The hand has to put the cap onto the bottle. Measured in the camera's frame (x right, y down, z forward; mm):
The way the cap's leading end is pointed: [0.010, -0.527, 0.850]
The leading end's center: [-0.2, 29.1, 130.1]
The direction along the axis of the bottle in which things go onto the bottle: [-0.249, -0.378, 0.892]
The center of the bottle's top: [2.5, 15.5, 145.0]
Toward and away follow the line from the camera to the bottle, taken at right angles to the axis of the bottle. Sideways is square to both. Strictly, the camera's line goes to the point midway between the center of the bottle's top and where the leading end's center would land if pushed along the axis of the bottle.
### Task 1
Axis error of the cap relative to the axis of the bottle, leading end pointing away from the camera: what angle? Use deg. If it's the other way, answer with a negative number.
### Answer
-2.7
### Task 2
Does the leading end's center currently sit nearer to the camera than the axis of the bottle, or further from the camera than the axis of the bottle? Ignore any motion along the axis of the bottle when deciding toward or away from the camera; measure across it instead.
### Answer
Further
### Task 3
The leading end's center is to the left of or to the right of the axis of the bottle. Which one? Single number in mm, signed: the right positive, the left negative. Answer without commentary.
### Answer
-9
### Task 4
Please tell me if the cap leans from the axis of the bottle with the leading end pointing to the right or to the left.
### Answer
Right
